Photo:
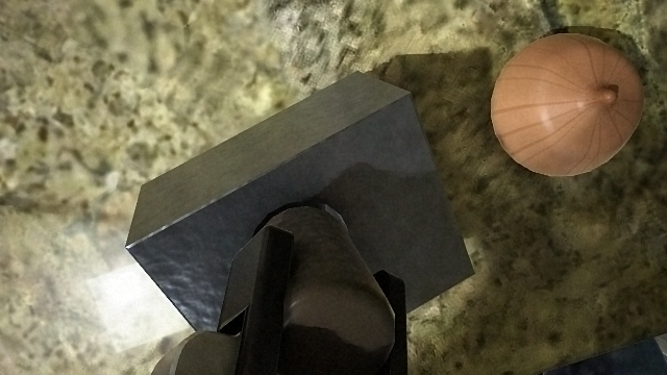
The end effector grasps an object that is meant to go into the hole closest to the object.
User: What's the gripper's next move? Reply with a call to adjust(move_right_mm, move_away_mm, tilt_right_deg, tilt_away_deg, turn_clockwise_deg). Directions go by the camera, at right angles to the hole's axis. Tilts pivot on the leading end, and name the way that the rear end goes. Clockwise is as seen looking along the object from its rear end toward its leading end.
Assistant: adjust(0.0, 1.9, 2, 3, 0)
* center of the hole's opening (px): (300, 247)
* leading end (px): (299, 245)
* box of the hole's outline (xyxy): [250, 201, 348, 289]
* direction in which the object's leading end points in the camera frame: [-0.24, -0.34, 0.91]
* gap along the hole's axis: 2 mm
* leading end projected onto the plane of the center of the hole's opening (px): (298, 242)
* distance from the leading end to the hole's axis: 2 mm
